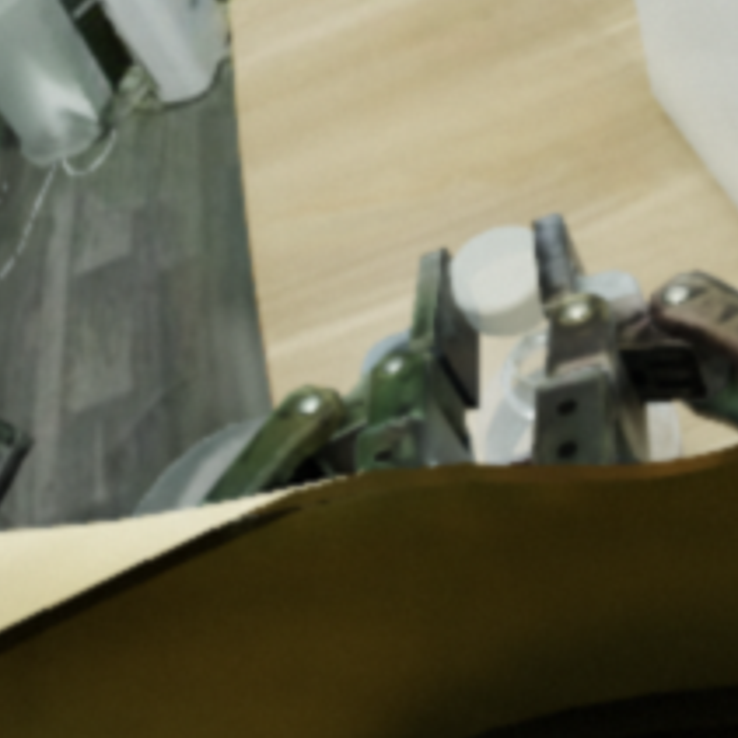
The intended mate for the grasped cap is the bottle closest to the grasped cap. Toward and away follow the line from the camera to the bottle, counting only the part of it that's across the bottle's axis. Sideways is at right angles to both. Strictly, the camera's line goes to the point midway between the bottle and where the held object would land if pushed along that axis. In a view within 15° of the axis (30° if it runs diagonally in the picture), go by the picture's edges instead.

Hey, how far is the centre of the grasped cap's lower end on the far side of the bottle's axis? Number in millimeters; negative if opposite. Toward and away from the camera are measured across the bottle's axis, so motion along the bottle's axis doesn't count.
-4.5

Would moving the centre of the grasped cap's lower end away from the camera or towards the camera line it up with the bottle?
away

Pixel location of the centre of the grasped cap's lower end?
[512, 292]

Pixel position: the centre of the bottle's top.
[543, 354]

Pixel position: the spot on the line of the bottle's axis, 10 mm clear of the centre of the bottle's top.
[535, 337]

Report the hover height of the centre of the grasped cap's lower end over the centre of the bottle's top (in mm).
38.5 mm

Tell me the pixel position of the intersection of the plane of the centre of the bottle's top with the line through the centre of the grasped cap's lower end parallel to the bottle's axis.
[546, 368]

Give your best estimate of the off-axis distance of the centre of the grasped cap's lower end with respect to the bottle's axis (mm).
4.6 mm
